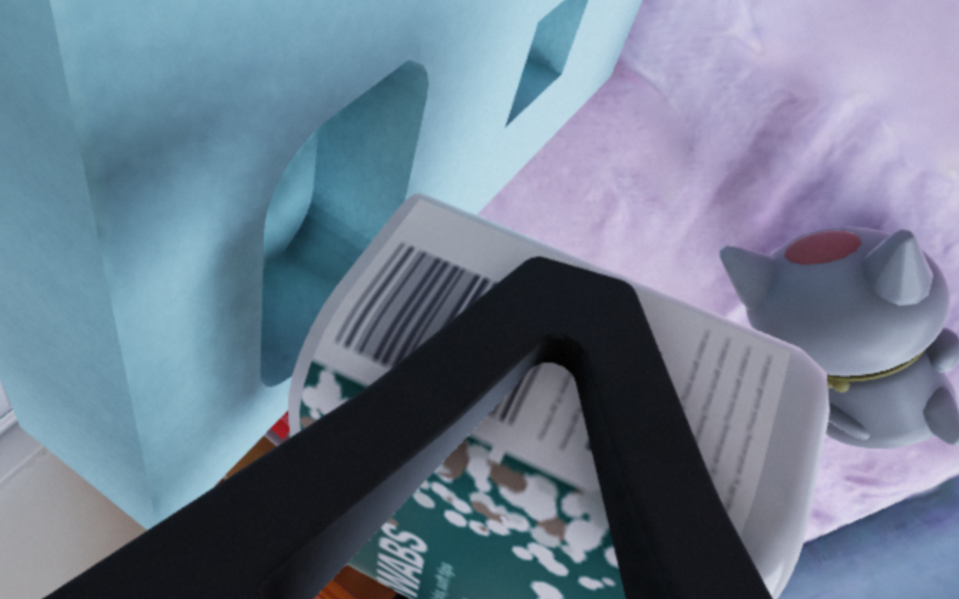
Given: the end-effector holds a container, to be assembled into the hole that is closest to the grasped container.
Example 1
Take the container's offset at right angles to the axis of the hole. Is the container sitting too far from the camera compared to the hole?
No

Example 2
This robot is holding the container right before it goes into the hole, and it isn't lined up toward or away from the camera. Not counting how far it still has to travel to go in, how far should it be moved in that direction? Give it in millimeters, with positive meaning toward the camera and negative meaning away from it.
-4.5 mm

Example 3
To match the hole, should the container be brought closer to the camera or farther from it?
Farther

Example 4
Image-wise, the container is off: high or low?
Low

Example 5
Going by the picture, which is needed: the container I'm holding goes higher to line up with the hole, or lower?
higher

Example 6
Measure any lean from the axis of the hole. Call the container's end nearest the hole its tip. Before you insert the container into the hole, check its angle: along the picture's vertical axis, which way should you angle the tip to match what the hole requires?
Up
